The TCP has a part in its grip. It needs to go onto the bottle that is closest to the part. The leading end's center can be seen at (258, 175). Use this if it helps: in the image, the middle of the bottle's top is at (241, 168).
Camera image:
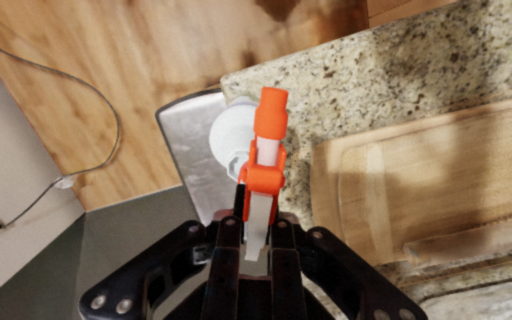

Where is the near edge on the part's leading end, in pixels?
(258, 157)

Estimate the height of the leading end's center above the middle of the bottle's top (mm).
8.0 mm

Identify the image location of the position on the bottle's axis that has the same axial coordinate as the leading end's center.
(241, 172)

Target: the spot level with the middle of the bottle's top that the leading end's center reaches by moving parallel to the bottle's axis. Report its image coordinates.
(257, 171)

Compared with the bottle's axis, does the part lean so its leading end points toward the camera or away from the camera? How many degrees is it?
0°

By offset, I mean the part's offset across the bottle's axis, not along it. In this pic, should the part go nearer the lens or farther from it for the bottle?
Nearer

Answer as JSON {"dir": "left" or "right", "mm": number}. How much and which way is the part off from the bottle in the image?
{"dir": "right", "mm": 14.4}

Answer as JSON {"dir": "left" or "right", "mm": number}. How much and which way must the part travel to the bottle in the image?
{"dir": "left", "mm": 14.4}

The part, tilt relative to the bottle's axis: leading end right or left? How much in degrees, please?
right, 2°
